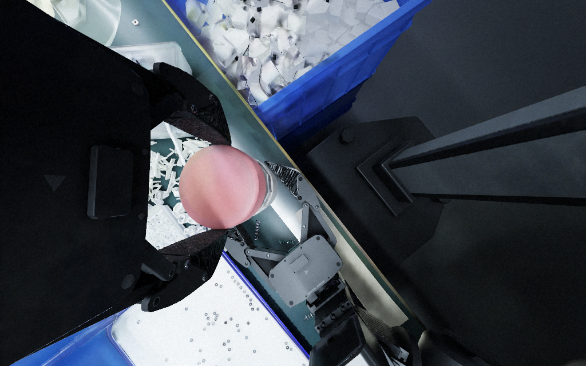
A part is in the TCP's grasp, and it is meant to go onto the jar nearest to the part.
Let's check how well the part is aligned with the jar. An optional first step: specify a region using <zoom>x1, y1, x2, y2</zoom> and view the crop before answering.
<zoom>160, 120, 310, 270</zoom>
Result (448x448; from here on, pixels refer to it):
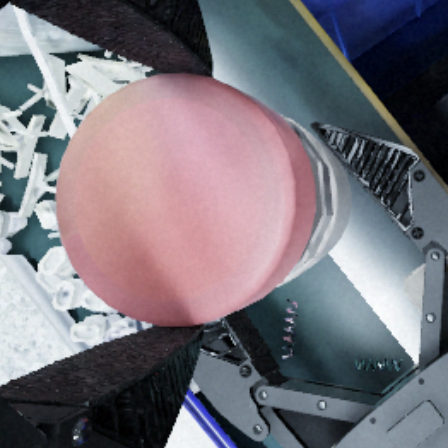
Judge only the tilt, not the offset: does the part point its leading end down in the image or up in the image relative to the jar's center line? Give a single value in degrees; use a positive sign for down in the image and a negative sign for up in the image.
-1
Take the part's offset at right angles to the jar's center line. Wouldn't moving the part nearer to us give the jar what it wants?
Yes
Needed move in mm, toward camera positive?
5 mm
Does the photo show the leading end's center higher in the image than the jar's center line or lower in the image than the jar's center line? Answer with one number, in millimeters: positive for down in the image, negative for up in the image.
1
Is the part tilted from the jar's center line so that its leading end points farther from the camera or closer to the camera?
closer
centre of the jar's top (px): (227, 199)
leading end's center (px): (207, 199)
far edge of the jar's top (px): (128, 194)
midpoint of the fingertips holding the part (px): (211, 200)
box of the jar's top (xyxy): [129, 102, 325, 297]
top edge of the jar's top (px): (233, 100)
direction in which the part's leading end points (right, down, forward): [0.13, 0.03, 0.99]
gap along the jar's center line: 7 mm
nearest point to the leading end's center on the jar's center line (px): (222, 198)
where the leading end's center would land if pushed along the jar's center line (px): (213, 199)
